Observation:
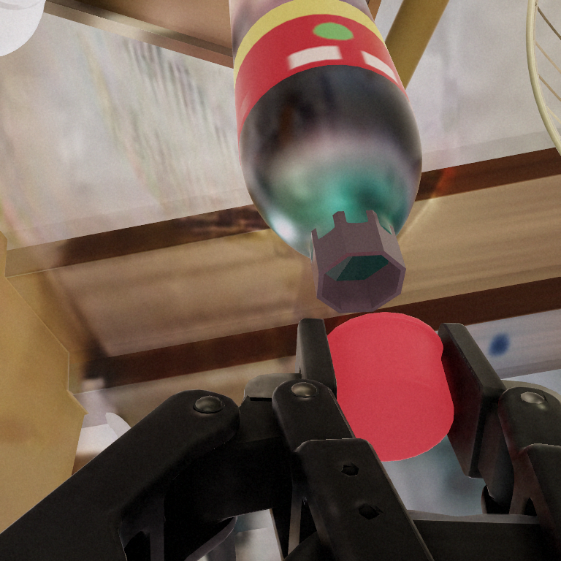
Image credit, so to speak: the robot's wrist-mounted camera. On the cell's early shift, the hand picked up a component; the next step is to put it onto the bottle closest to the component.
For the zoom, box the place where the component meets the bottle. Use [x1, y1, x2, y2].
[200, 230, 460, 490]
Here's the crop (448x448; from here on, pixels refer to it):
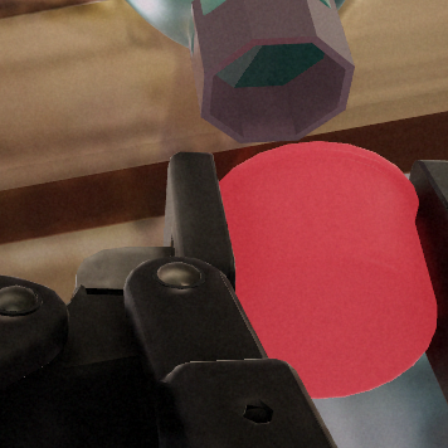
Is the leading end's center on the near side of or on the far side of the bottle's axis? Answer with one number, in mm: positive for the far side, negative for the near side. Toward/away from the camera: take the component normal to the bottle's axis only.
3.9
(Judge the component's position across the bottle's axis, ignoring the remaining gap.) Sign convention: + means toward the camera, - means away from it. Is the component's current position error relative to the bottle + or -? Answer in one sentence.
The error is -.
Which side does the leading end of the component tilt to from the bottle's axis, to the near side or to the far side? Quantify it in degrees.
Far side, 9°
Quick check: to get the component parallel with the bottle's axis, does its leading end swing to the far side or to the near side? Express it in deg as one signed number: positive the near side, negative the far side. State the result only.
9
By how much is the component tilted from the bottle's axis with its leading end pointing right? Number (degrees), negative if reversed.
3
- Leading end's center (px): (309, 224)
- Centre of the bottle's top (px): (276, 92)
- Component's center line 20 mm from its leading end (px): (326, 328)
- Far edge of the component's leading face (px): (326, 297)
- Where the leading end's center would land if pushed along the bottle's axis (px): (279, 108)
